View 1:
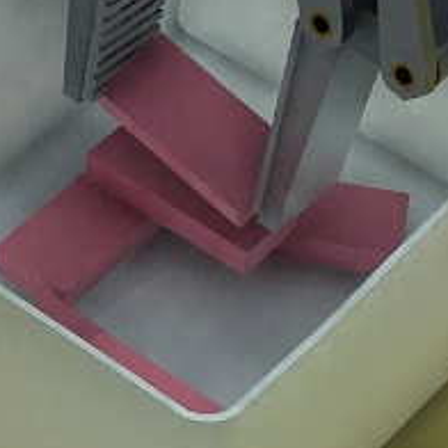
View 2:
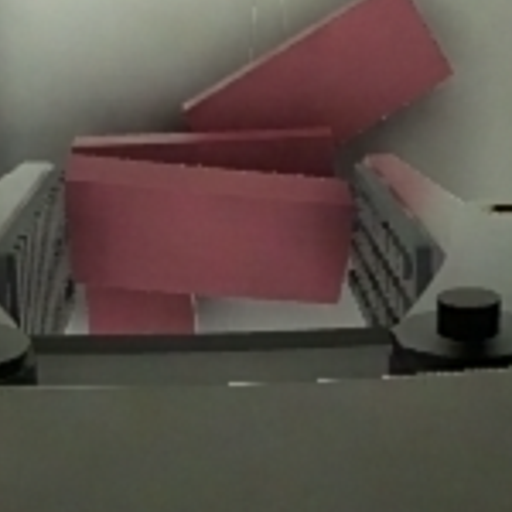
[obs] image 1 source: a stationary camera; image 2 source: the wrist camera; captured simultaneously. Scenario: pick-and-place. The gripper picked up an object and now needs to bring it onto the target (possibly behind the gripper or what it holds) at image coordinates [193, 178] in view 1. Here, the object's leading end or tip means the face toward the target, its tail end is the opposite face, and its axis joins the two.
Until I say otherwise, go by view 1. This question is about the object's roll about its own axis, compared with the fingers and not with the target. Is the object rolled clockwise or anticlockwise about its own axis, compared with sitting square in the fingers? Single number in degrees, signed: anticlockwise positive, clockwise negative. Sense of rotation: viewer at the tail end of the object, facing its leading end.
-7.7
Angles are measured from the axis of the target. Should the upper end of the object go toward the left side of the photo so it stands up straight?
No
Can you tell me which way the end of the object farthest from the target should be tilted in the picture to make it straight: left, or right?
Right
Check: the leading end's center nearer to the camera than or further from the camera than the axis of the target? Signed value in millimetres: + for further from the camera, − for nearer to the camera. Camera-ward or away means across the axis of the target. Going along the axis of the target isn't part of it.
-0.2
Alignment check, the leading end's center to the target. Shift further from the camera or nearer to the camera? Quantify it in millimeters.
further, 0.2 mm
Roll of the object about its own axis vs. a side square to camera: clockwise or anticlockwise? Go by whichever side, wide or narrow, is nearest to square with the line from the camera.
anticlockwise
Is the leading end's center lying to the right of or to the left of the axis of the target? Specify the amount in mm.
right, 0.4 mm
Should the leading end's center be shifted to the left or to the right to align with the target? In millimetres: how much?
left, 0.4 mm
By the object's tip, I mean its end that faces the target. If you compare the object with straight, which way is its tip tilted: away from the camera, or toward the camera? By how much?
Away from the camera, 16.0 degrees
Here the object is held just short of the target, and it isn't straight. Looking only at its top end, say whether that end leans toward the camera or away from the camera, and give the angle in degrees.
Toward the camera, 16.0°
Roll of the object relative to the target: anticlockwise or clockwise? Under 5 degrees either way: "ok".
clockwise
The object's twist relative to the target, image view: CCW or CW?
CW
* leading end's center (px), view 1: (201, 137)
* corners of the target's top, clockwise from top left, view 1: (84, 152), (141, 106), (302, 204), (247, 254)
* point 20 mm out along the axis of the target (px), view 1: (202, 114)
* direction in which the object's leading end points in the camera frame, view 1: [0.08, 0.52, 0.85]
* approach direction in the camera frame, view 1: [-0.11, 0.72, 0.68]
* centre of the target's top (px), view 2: (205, 197)
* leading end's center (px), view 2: (206, 219)
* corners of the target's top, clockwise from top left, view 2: (70, 144), (334, 133), (337, 246), (79, 257)
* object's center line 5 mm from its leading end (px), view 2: (206, 237)
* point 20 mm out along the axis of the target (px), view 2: (203, 231)
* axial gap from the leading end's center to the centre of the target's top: 13.2 mm
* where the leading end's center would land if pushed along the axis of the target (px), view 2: (207, 197)
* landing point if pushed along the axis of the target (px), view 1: (194, 179)
